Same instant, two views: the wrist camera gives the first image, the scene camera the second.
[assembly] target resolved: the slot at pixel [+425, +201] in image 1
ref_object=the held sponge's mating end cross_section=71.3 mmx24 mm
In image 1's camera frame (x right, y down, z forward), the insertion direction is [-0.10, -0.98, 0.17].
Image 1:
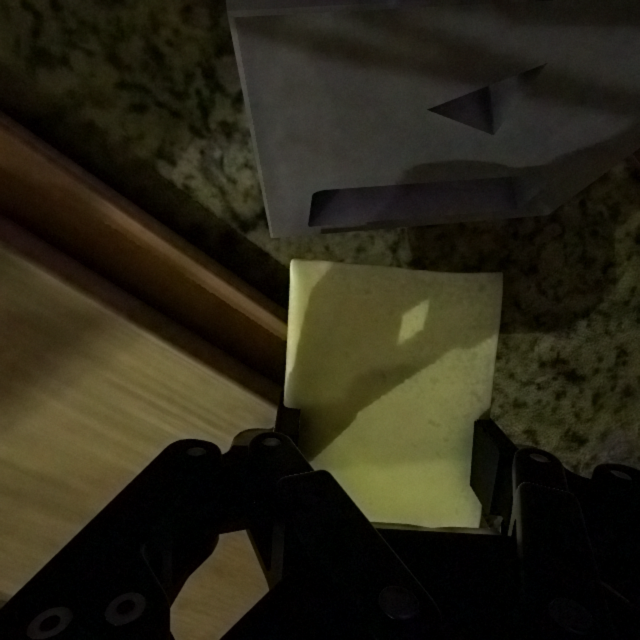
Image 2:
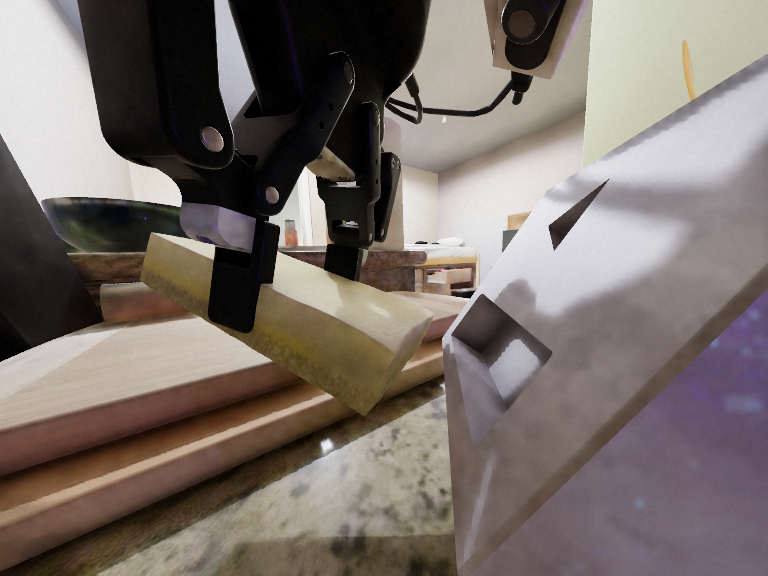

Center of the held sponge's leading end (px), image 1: (392, 267)
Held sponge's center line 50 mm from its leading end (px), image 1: (381, 408)
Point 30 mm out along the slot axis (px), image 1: (440, 295)
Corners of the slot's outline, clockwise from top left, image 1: (310, 191), (563, 171), (518, 209), (308, 226)
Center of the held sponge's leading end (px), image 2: (414, 349)
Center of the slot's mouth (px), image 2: (478, 338)
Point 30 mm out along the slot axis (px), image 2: (403, 290)
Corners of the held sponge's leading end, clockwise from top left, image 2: (397, 346), (435, 312), (421, 350), (369, 424)
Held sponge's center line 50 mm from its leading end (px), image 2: (315, 303)
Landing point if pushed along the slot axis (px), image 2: (445, 370)
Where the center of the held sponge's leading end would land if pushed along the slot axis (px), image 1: (386, 227)
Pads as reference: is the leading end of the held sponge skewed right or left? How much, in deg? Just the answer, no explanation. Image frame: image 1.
Left, 0.4 degrees
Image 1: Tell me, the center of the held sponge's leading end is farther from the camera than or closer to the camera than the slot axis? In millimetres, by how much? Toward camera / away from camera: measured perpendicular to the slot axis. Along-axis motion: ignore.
Farther, 16.3 mm
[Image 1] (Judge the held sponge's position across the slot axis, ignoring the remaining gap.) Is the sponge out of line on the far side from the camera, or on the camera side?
On the far side from the camera, 16.3 mm.
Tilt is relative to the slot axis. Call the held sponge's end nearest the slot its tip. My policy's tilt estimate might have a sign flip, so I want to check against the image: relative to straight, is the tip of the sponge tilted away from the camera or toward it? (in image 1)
The tip is tilted toward the camera.
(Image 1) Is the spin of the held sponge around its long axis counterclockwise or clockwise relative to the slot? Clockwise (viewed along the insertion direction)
Counterclockwise
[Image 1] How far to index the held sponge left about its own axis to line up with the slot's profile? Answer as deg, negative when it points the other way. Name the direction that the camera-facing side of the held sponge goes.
-1.6
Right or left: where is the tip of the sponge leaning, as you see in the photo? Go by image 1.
right
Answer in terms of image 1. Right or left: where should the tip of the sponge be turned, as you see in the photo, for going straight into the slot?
left
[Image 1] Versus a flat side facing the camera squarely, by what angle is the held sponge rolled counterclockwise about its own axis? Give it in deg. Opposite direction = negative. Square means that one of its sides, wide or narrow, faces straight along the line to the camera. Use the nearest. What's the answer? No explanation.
-10.4
